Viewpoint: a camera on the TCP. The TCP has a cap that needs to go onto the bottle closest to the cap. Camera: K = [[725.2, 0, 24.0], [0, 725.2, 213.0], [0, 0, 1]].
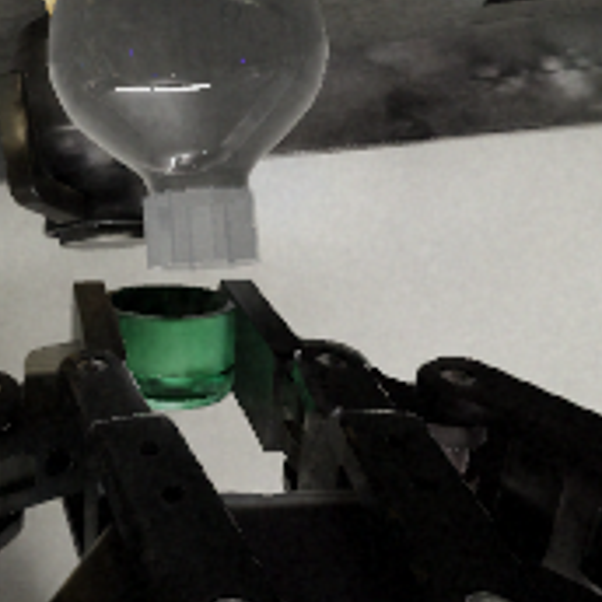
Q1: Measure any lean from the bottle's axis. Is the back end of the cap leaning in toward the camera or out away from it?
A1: away

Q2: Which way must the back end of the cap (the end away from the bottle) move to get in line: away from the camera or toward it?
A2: Toward it

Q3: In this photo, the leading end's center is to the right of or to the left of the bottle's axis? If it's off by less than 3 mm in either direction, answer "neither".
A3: left

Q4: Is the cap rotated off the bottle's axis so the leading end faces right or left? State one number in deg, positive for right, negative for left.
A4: 4

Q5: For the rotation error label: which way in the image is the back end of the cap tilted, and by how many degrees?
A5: Left, 4°

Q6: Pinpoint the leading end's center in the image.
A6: [166, 299]

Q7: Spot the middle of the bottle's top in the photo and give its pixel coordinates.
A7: [204, 266]

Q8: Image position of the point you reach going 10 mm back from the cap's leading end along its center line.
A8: [166, 342]

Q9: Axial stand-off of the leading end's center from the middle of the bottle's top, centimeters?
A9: 0.69 cm

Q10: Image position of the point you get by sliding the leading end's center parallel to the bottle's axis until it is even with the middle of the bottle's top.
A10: [163, 269]

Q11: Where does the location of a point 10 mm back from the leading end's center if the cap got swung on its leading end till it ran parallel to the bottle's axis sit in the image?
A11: [169, 345]
